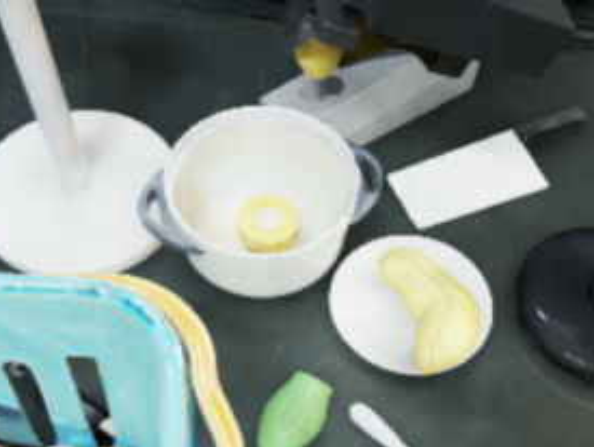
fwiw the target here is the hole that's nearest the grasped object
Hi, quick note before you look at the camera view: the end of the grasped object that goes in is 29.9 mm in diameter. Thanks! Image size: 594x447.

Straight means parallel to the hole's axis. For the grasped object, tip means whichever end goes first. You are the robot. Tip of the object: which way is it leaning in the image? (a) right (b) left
b

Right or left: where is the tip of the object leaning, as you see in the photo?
left
